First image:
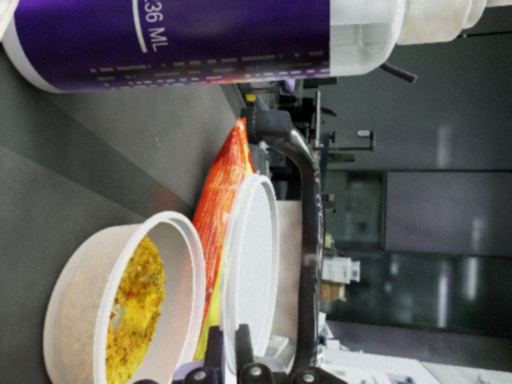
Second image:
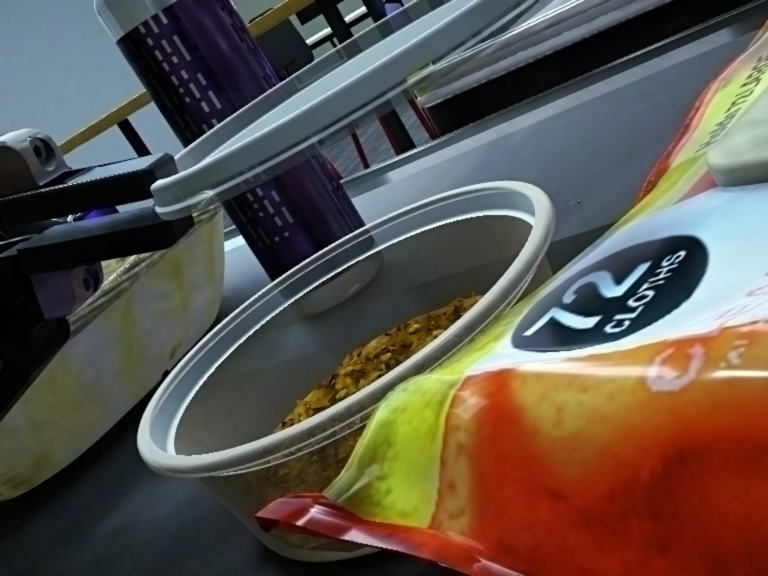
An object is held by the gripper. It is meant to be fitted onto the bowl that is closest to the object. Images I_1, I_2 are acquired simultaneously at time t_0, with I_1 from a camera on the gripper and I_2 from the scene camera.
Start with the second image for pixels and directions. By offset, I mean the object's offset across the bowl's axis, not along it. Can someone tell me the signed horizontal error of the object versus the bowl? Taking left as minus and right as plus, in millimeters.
+36 mm
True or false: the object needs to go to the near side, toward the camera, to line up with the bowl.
True
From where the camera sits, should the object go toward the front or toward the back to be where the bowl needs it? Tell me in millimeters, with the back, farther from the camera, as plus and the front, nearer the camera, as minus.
-12 mm
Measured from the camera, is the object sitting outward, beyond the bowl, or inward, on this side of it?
Outward
